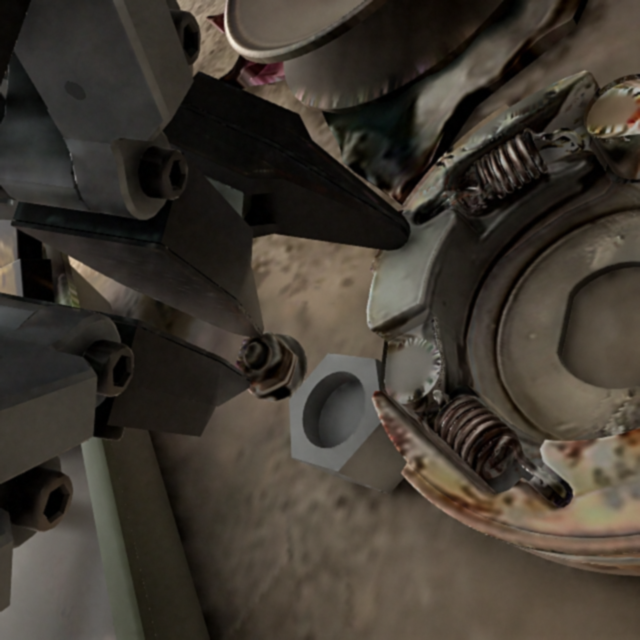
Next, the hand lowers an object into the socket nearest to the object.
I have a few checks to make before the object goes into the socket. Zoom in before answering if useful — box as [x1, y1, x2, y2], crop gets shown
[180, 280, 430, 530]
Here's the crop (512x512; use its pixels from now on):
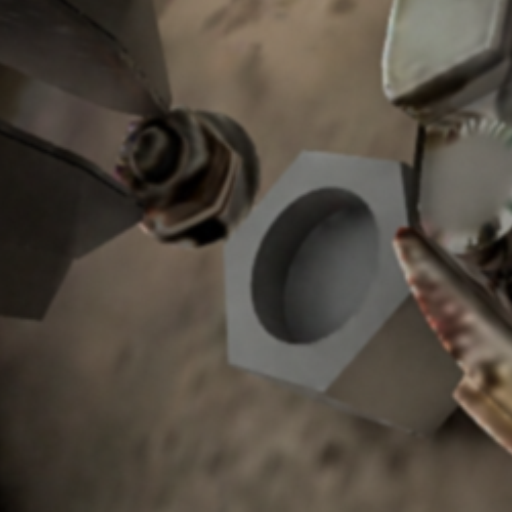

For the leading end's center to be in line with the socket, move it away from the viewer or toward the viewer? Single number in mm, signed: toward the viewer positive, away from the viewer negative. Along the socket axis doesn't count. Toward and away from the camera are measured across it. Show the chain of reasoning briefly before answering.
Leading end at (195, 179), socket at (312, 264)
Gap along the axis ≈ 22.6 mm
Pushed straight in, it lands at (330, 252)
Its miss has a component of 10.5 px toward the viewer
Scale that way ≈ 6.32 px/mm
Offset = 10.5 / 6.32 = 1.7 mm
Answer: -1.7

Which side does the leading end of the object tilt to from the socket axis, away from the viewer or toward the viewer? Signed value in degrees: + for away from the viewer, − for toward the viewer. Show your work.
If it were straight, the object would be seen about 51° from end-on
It's seen about 27° from end-on
Its rear end leans 51 - 27 = 24° toward the viewer, so its leading end points away from the viewer
Answer: 24
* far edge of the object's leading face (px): (140, 150)
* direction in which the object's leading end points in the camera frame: [0.31, 0.32, 0.90]
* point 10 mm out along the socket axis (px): (255, 234)
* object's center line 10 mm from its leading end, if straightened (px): (125, 142)
